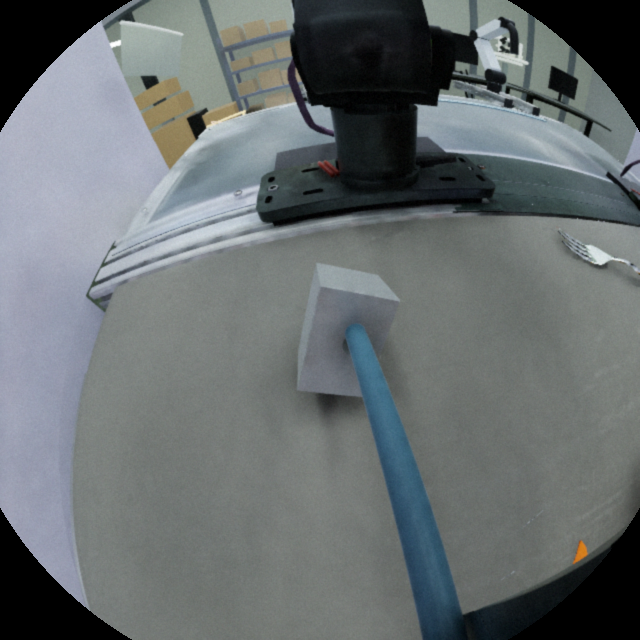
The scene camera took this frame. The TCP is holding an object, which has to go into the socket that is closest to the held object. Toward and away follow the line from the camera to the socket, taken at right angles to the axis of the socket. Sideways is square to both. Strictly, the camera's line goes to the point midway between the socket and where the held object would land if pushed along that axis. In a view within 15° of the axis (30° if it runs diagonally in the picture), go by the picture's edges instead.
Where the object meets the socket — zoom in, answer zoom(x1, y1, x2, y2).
zoom(280, 230, 440, 390)
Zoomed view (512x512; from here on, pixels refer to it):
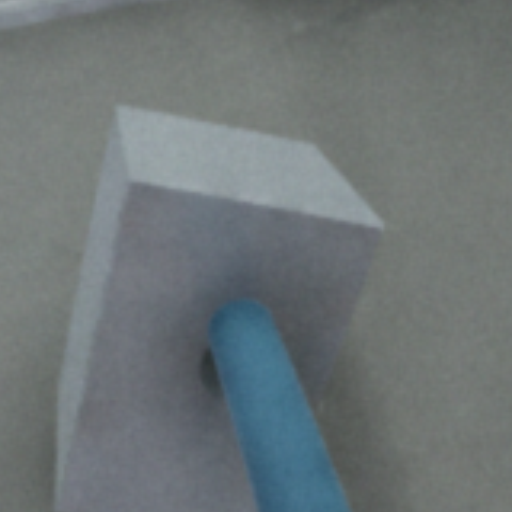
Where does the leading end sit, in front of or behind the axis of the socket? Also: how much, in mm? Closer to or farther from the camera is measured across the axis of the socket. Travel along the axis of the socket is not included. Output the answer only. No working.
5.5 mm in front
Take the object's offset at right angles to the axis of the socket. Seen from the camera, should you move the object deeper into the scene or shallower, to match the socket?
Deeper
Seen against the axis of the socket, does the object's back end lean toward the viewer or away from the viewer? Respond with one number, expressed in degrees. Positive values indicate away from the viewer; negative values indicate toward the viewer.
3
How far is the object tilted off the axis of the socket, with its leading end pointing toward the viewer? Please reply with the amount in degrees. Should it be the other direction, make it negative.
3
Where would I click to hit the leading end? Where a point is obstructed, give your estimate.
(238, 322)
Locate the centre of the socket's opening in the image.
(243, 367)
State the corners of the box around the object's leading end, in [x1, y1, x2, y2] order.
[205, 293, 270, 350]
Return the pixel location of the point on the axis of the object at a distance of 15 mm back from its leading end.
(271, 418)
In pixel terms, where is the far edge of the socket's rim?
(254, 400)
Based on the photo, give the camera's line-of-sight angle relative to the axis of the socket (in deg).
34
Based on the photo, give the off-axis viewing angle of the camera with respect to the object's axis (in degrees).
35
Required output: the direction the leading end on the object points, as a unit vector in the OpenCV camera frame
[-0.08, -0.50, 0.86]
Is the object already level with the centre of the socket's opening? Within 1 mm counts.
yes
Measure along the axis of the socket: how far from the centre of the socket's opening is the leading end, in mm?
0.4 mm
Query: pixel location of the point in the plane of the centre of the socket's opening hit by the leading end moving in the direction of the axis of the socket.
(237, 320)
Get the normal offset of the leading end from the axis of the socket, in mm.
5.6
